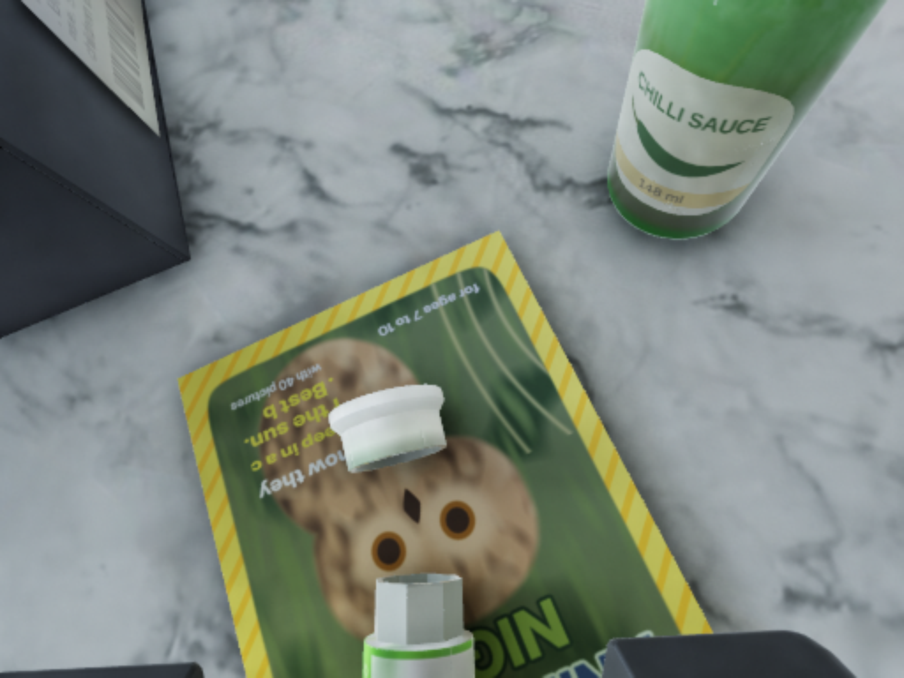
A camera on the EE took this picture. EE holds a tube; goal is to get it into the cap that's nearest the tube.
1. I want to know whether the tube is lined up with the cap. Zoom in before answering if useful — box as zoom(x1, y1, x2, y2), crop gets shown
zoom(240, 318, 600, 678)
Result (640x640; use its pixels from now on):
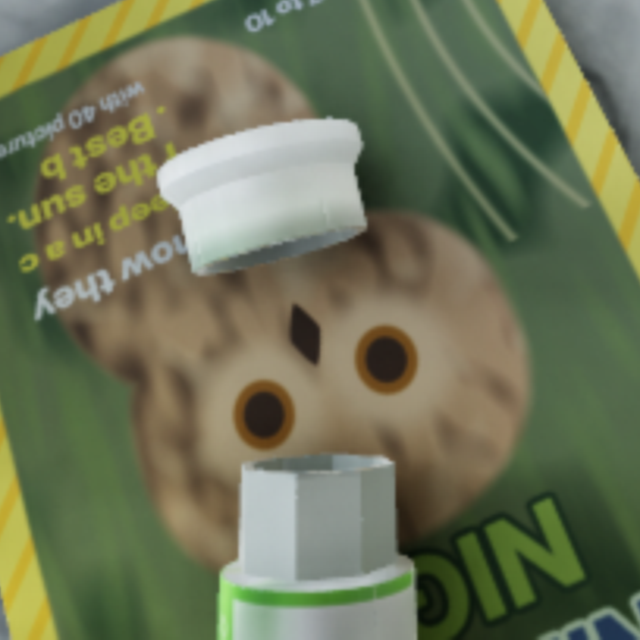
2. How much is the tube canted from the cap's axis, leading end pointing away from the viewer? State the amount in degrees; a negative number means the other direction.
0
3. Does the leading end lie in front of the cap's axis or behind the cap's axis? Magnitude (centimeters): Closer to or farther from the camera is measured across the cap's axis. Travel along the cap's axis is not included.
Can't tell exactly from this view: probably between 0.40 cm in front and 1.70 cm behind. I'd look again from closer, or from another side.
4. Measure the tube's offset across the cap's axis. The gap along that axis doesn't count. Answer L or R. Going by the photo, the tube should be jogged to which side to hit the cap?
R
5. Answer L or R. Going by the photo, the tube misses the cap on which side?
L
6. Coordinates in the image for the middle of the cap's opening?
[281, 251]
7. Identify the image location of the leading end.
[317, 462]
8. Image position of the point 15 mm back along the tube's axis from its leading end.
[317, 574]
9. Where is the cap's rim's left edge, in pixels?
[203, 271]
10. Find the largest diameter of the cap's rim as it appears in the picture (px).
157
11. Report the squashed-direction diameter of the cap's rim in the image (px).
16
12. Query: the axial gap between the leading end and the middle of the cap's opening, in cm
3.20
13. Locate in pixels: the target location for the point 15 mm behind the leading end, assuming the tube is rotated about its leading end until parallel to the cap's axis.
[340, 570]
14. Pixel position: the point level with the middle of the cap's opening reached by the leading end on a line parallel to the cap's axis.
[271, 254]
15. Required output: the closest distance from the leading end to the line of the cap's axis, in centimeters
0.24
